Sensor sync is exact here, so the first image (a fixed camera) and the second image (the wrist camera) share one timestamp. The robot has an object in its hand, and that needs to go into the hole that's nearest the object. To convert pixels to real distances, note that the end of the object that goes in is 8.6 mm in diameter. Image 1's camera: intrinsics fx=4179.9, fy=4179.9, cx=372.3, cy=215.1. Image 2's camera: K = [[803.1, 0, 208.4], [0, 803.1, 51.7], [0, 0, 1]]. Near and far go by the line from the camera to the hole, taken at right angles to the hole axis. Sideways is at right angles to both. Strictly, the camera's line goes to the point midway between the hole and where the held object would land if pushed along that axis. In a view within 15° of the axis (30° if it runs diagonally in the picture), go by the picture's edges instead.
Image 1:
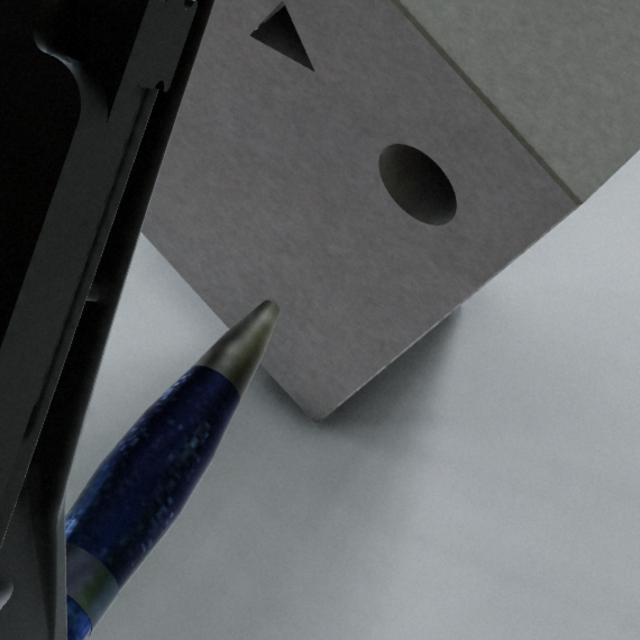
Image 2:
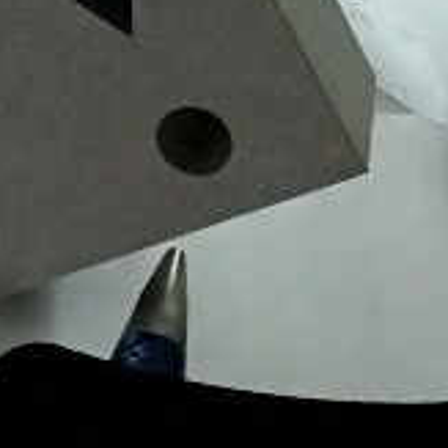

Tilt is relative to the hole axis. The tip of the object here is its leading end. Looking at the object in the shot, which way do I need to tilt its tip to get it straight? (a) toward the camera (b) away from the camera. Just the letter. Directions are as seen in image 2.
b

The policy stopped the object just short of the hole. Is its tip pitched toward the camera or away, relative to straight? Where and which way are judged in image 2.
Its tip is pitched toward the camera.

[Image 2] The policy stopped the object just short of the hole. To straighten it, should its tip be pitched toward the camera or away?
Its tip should be pitched away from the camera.

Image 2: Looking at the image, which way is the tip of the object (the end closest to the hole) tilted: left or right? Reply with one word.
left

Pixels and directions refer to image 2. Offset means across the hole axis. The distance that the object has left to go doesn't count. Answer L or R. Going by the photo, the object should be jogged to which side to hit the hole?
L

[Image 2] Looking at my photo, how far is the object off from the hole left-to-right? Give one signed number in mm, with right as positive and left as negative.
+4.1 mm

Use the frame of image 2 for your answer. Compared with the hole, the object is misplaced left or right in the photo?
Right

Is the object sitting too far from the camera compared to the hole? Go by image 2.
No
